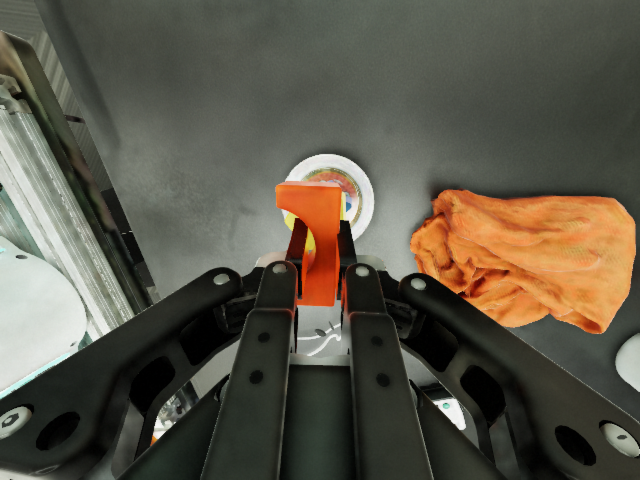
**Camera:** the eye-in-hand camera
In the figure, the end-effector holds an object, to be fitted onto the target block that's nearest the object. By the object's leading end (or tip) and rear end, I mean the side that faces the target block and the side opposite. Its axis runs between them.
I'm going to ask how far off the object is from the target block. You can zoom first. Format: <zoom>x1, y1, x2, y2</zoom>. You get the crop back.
<zoom>260, 170, 410, 320</zoom>
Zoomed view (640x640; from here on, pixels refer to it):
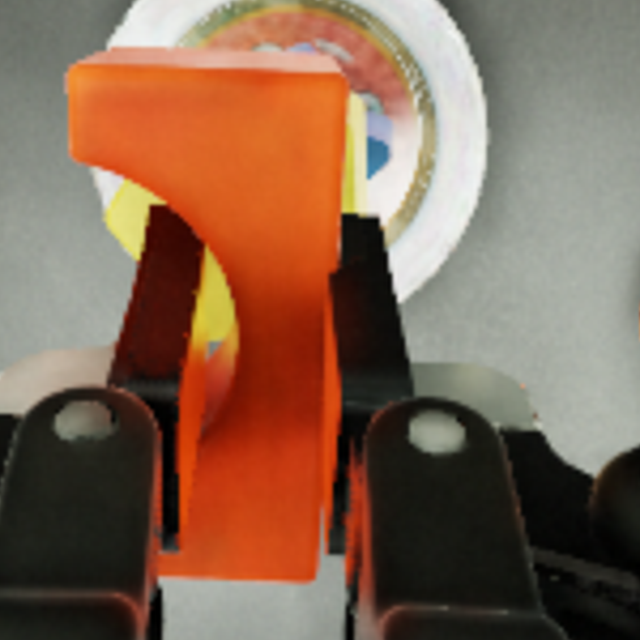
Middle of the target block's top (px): [237, 213]
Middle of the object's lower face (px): [215, 272]
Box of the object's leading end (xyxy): [109, 44, 334, 474]
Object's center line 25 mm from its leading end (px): [204, 332]
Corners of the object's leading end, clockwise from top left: [109, 44], [334, 53], [309, 474], [110, 465]
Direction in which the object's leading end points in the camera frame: [0.02, -0.30, 0.95]
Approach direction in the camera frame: [0.13, -0.28, 0.95]

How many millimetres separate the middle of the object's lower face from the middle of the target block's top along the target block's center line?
Unclear from nearly end-on: roughly 11 to 28 mm. A side view would help.
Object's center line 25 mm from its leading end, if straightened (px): [179, 329]
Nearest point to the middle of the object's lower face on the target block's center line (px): [221, 234]
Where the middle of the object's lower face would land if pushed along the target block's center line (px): [231, 248]

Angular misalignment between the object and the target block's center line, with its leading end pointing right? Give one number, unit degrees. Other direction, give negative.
-7

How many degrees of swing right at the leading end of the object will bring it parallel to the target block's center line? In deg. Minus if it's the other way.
7

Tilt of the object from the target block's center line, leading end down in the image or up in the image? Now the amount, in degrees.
Up, 1°

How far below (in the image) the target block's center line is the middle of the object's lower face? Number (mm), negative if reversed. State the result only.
5

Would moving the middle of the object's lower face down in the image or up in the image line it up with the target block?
Up
